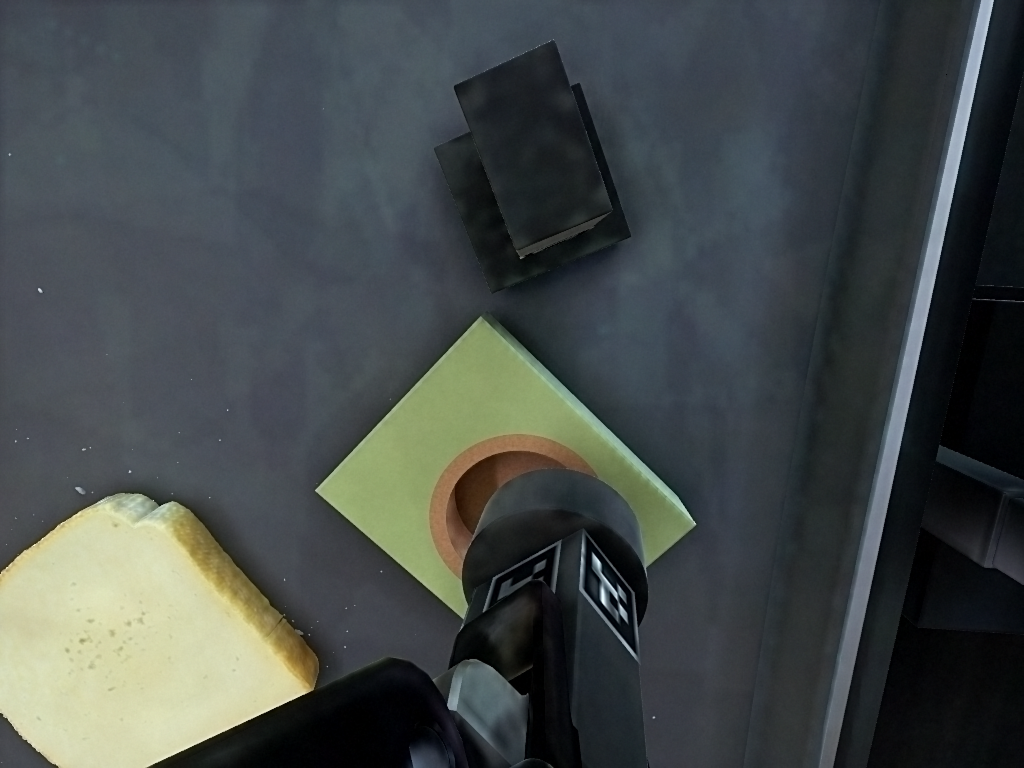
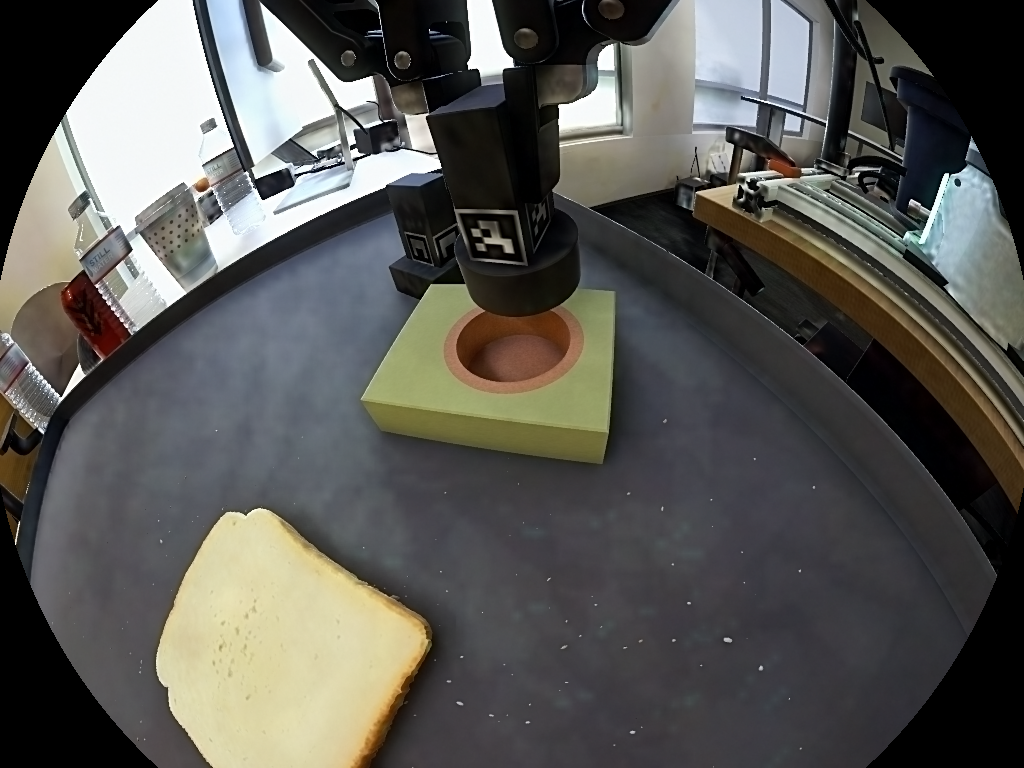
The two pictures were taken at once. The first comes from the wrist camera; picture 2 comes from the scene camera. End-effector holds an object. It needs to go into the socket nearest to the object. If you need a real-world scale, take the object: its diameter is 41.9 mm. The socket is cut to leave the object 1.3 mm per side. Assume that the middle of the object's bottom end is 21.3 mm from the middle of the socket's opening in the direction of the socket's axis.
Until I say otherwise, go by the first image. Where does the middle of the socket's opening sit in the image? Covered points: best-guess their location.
(519, 520)

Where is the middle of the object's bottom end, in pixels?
(558, 540)

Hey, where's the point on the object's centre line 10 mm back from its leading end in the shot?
(555, 565)

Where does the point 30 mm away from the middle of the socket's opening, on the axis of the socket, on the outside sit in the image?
(516, 578)

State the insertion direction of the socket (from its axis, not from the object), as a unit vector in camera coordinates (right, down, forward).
[0.04, -0.21, 0.98]

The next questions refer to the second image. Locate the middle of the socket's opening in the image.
(512, 338)

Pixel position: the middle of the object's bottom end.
(523, 275)

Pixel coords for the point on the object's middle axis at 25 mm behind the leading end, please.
(512, 219)

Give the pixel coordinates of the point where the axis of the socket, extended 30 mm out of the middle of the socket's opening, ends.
(502, 272)

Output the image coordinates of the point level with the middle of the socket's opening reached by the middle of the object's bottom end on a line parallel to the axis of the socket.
(528, 320)

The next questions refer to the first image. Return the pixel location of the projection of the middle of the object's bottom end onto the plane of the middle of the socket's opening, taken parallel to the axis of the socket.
(555, 504)

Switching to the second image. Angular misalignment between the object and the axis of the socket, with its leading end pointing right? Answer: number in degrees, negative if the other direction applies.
4

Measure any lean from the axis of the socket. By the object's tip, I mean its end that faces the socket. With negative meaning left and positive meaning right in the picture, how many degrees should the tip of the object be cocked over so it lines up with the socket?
-4°

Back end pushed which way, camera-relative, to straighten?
Away from the camera.

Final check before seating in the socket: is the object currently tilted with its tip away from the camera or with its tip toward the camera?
It is tilted with its tip 8° away from the camera.

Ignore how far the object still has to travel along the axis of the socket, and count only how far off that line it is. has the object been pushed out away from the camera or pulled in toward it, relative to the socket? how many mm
pushed out away from the camera, 10 mm

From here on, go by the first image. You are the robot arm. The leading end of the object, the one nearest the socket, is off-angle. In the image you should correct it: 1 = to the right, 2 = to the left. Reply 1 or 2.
2
